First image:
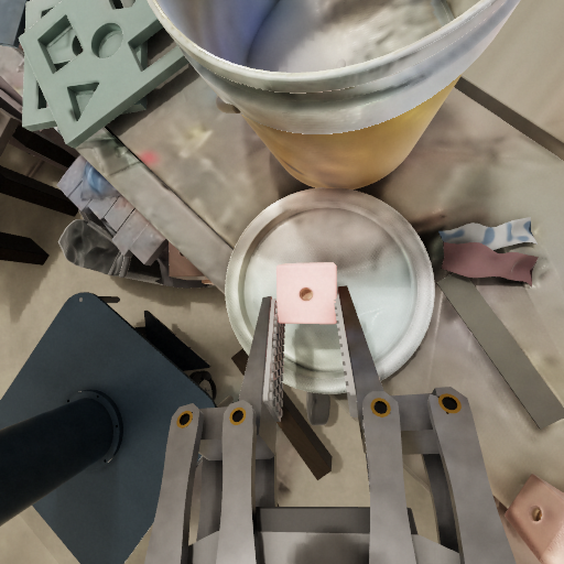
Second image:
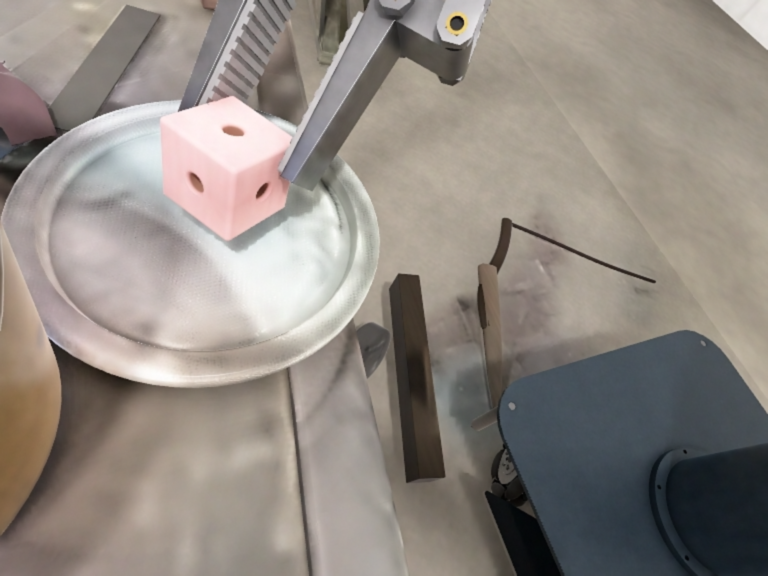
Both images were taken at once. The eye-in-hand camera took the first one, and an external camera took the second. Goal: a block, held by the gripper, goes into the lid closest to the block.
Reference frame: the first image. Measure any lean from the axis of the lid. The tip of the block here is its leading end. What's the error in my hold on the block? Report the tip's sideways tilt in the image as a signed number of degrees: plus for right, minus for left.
-2°
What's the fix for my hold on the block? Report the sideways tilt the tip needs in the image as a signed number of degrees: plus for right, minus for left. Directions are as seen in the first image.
2°
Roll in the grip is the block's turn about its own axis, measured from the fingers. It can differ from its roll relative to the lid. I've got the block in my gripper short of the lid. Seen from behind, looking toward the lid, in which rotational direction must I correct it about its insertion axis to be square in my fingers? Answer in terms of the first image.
Counter-clockwise
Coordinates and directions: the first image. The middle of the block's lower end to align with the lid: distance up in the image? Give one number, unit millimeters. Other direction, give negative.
0
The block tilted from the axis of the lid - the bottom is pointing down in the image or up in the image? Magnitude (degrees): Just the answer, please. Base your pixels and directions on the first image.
10° up
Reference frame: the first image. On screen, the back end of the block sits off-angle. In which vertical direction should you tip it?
Up
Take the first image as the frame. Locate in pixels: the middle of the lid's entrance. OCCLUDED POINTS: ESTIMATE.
(322, 287)
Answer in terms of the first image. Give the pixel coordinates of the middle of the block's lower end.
(309, 287)
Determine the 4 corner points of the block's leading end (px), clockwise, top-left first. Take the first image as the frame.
(284, 263), (334, 262), (334, 312), (285, 311)
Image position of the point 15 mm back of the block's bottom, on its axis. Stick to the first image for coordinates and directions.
(308, 290)
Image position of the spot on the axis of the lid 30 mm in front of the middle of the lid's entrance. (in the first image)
(319, 285)
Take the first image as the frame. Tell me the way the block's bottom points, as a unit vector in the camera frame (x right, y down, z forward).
[0.16, -0.10, 0.98]
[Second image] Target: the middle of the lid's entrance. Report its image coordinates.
(213, 213)
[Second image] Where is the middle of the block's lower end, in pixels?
(226, 201)
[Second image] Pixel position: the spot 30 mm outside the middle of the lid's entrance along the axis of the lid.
(208, 154)
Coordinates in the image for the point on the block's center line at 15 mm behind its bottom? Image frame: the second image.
(230, 167)
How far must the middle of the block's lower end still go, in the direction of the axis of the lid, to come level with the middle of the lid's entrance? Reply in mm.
13 mm
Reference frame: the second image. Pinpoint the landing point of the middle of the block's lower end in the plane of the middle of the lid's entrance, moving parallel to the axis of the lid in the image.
(228, 223)
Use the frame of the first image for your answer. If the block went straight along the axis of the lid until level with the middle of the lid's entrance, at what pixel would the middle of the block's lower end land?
(311, 288)
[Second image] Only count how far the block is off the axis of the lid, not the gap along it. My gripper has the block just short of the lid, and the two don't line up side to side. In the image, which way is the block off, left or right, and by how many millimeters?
Right, 5 mm
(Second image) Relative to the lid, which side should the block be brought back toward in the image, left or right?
Left
